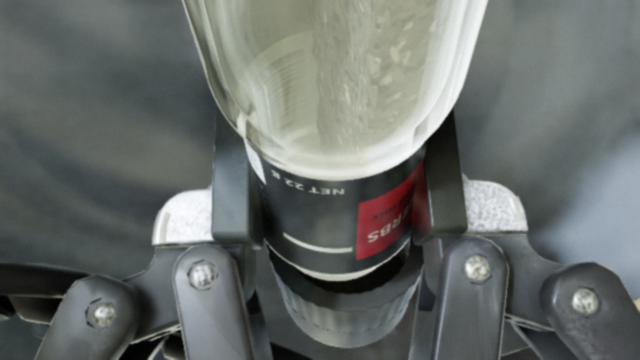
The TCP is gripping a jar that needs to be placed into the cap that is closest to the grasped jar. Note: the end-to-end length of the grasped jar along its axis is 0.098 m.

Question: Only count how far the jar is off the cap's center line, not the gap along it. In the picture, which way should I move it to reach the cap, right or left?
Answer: right
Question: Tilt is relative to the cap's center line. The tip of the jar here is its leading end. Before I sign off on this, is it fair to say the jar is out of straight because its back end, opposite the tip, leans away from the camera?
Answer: No
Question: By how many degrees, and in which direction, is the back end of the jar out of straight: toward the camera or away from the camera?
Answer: 4°, toward the camera
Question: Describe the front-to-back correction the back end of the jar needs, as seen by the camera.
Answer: Leaning away from the camera
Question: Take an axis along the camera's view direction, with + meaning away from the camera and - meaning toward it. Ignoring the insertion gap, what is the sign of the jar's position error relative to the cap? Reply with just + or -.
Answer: +
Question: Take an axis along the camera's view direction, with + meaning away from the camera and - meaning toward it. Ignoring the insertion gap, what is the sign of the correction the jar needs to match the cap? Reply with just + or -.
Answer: -
